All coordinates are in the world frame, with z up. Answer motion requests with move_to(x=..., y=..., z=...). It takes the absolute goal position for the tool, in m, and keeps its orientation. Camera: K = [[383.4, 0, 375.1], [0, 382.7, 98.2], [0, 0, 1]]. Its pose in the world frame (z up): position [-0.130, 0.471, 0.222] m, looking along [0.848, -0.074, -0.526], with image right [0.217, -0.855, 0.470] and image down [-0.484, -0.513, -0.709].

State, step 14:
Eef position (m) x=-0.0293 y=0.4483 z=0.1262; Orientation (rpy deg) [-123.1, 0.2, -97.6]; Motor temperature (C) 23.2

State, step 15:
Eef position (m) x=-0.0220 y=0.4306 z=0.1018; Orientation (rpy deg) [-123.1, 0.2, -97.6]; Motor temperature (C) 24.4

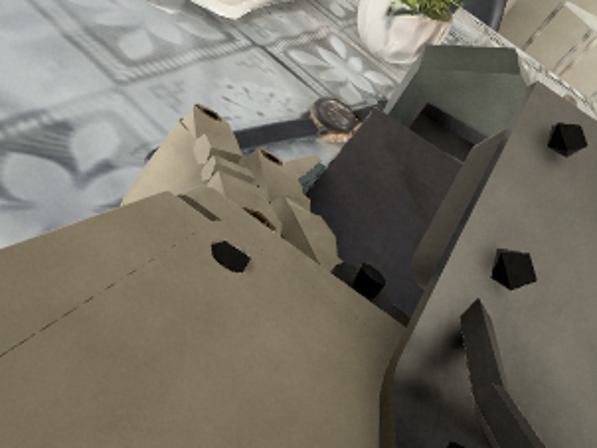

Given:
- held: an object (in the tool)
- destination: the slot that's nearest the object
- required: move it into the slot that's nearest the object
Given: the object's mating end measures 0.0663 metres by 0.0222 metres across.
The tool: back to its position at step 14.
move_to(x=-0.0293, y=0.4483, z=0.1262)

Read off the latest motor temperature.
24.4 C
